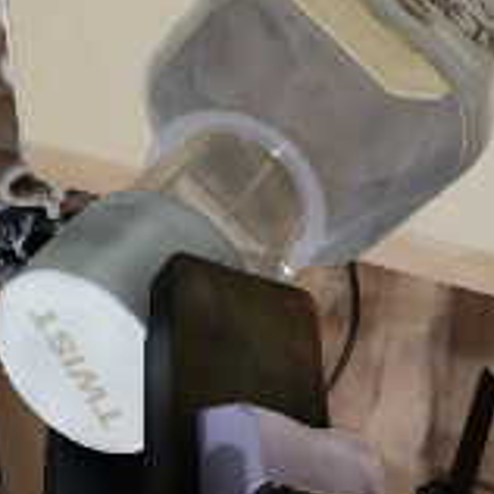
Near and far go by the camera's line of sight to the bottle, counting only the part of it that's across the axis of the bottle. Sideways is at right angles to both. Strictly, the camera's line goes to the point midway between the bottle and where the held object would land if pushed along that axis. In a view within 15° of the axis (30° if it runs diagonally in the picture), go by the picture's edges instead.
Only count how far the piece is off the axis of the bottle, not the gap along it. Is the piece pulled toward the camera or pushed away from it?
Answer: pushed
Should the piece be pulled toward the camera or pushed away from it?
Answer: pulled
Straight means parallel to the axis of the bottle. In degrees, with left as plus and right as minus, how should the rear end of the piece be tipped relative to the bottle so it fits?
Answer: -5°
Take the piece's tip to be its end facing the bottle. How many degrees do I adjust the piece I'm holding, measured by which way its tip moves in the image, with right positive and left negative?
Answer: -5°
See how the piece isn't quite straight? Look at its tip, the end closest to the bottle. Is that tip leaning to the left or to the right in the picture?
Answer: Right
